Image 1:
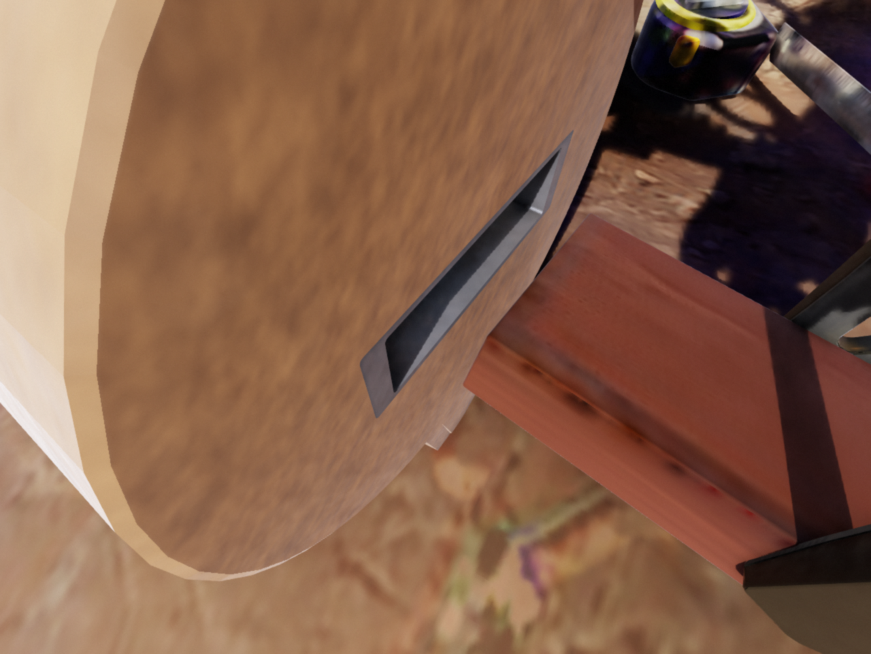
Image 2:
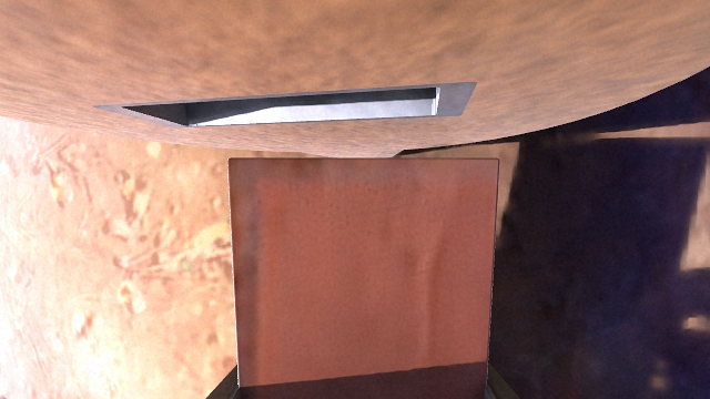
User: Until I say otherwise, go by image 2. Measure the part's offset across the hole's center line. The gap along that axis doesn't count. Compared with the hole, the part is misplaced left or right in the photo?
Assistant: Right
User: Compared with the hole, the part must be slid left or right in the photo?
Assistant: Left
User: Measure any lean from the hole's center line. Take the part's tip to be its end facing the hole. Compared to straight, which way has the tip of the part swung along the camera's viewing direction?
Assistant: Toward the camera
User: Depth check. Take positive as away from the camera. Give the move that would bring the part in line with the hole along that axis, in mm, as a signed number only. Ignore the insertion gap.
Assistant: -12
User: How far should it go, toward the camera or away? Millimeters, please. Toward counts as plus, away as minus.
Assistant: +12 mm
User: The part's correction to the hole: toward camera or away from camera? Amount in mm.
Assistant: Toward camera, 12 mm.
